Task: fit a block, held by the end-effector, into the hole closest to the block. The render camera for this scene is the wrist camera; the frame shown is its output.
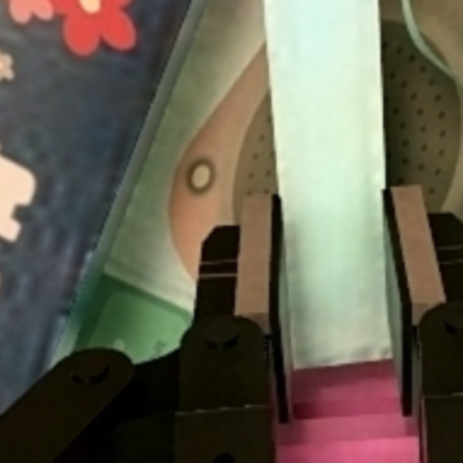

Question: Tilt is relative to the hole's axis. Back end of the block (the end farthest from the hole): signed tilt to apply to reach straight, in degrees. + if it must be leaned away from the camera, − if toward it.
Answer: 6°
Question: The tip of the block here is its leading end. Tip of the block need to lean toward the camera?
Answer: Yes
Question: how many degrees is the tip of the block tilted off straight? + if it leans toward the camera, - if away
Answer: -6°
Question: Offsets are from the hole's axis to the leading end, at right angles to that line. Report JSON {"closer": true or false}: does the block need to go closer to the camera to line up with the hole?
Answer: {"closer": true}
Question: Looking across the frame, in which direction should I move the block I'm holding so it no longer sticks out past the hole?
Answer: To the right.
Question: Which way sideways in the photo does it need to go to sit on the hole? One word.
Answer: right
